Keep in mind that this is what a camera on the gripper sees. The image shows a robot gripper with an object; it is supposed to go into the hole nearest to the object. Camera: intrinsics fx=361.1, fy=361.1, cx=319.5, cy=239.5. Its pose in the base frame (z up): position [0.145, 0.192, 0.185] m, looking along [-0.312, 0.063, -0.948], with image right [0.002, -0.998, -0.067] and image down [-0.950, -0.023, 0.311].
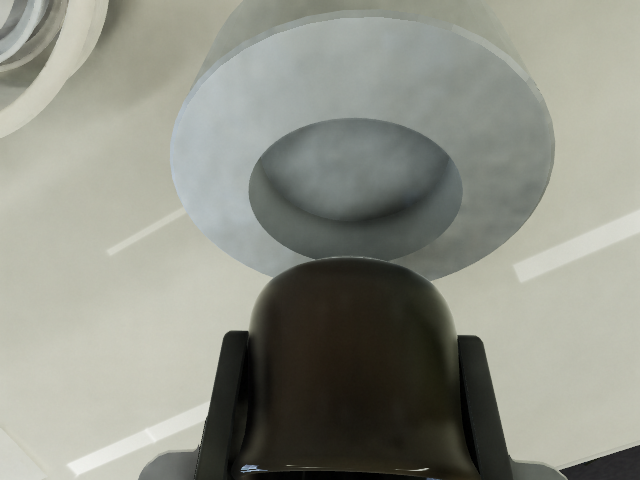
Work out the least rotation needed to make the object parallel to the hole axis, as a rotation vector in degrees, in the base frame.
[-1, -1, 0]
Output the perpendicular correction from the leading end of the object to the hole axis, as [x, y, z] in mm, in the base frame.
[18.8, -0.2, 13.0]
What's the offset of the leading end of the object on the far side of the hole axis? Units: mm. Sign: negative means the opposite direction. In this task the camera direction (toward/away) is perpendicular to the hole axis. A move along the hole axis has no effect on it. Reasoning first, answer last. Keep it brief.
Leading end at [349, 293], hole at [353, 207]
Gap along the axis ≈ 13.9 mm
Pushed straight in, it lands at [349, 255]
Its miss has a component of 47.7 px away from the camera
Scale that way ≈ 2.09 px/mm
Offset = 47.7 / 2.09 = 22.8 mm
=> 22.8
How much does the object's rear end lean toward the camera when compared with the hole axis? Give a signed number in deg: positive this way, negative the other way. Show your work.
If it were straight, the object would be seen about 61° from end-on
It's seen about 60° from end-on
Its rear end leans 61 - 60 = 1° toward the camera, so its leading end points away from the camera
=> 1
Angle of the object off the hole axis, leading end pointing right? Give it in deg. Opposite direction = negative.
-1
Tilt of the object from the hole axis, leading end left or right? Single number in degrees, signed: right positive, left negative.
-1
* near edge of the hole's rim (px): [354, 115]
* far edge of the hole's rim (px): [352, 264]
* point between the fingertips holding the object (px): [350, 334]
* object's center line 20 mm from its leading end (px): [350, 360]
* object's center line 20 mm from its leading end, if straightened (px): [348, 360]
